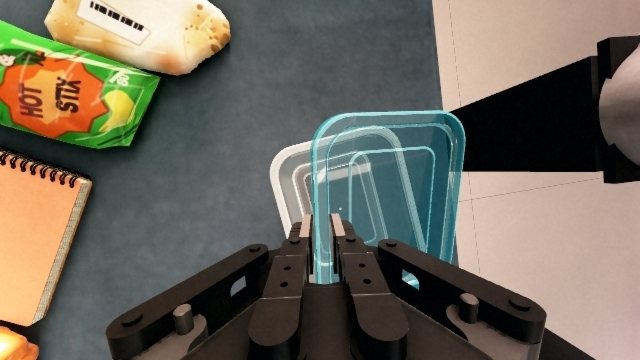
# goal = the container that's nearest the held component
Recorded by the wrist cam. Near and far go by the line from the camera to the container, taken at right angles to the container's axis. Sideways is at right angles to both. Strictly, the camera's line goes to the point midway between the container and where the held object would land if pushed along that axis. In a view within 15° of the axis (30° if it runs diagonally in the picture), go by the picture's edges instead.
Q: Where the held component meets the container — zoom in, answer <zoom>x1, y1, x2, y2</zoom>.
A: <zoom>270, 30, 600, 360</zoom>
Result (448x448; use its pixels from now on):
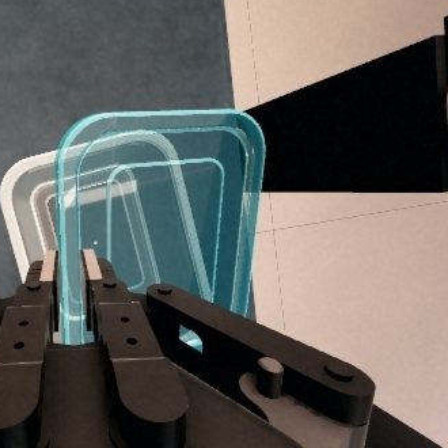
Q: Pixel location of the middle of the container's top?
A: (111, 255)
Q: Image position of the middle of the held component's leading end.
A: (159, 246)
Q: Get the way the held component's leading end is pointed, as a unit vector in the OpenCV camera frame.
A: [-0.27, -0.23, 0.93]
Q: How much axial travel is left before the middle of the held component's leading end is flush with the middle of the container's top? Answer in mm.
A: Unclear from this far: probably 6 to 27 mm. A closer look would help.
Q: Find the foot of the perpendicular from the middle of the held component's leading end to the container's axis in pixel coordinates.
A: (120, 263)
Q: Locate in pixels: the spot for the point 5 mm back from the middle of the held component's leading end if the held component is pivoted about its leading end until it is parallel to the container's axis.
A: (162, 247)
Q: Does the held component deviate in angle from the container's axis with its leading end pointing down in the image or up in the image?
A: Up
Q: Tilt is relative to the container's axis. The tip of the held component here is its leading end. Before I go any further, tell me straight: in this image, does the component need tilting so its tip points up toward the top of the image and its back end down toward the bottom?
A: No
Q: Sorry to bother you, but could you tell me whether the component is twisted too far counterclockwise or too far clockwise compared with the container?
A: Clockwise
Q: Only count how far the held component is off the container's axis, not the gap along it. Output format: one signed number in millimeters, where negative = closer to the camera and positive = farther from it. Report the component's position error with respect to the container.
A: 14.1
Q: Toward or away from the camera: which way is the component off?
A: Away from the camera
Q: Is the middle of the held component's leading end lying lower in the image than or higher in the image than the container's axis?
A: Higher
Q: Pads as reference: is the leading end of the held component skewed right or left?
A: Left
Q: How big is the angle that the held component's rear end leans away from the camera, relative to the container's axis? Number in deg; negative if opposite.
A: 15
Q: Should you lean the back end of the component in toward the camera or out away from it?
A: toward
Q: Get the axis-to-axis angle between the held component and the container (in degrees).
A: 16°
